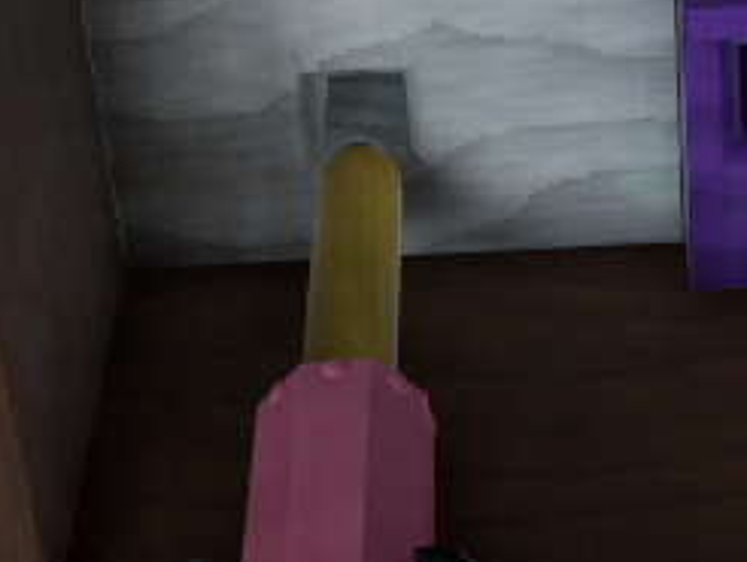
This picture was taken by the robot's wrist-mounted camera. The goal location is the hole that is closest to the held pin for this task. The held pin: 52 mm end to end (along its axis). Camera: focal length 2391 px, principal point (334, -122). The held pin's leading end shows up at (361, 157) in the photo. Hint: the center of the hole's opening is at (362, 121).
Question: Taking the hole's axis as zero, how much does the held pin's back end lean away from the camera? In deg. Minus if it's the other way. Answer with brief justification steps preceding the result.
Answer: Leading end at (361, 157)
30 mm back along its center line: (346, 430)
If it were straight, that would be at (343, 426)
The difference has a component of 3.6 px away from the camera
At about 11.83 px/mm, that's 3.6 / 11.83 = 0.3 mm
Its back end leans asin(0.3 / 30) = 1° that way, so its leading end points towards the camera
Answer: 1

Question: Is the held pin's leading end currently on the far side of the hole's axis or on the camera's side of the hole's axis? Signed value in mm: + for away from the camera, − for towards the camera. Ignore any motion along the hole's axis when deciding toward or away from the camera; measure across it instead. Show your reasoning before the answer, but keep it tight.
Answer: Leading end at (361, 157), hole at (362, 121)
Gap along the axis ≈ 1.5 mm
Pushed straight in, it lands at (362, 146)
Its miss has a component of 25.1 px away from the camera
Scale that way ≈ 10.86 px/mm
Offset = 25.1 / 10.86 = 2.3 mm
Answer: 2.3

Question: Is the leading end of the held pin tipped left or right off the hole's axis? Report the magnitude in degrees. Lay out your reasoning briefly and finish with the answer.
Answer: Leading end at (361, 157)
30 mm back along its center line: (346, 430)
If it were straight, that would be at (343, 426)
The difference has a component of 3.4 px right
At about 15.43 px/mm, that's 3.4 / 15.43 = 0.2 mm
Its back end leans asin(0.2 / 30) = 0° that way
Answer: 0°

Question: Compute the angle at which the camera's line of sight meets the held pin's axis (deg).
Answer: 36

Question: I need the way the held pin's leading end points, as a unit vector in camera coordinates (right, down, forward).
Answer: [0.04, -0.49, 0.87]

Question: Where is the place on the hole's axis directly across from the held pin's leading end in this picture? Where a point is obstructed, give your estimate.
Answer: (361, 132)
